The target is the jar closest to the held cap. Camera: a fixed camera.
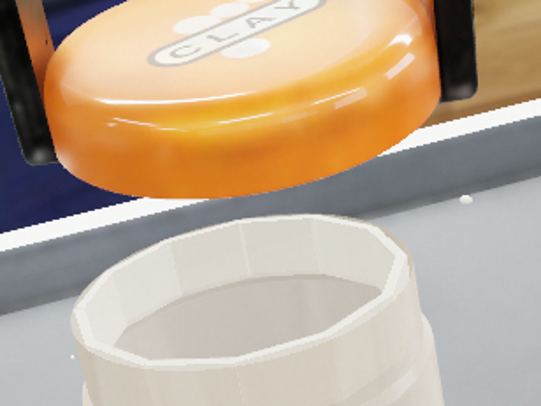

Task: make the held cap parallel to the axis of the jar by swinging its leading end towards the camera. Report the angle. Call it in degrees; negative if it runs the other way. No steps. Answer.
8
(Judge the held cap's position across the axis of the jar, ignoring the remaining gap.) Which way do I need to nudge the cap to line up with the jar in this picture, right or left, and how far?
Left, 8 mm
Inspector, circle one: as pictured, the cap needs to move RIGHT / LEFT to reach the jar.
Left
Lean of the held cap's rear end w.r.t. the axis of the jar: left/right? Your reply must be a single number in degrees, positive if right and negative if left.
1
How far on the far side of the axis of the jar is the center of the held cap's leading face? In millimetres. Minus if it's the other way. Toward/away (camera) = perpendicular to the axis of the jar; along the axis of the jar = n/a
1
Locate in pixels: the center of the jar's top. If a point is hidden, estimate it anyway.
(237, 282)
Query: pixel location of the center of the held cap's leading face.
(244, 105)
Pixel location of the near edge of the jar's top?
(250, 358)
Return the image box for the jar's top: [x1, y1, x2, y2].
[76, 214, 404, 365]
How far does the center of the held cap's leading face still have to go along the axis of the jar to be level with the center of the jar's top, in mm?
34 mm
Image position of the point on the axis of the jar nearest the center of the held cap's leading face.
(203, 115)
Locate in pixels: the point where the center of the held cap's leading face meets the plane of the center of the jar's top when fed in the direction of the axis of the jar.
(277, 272)
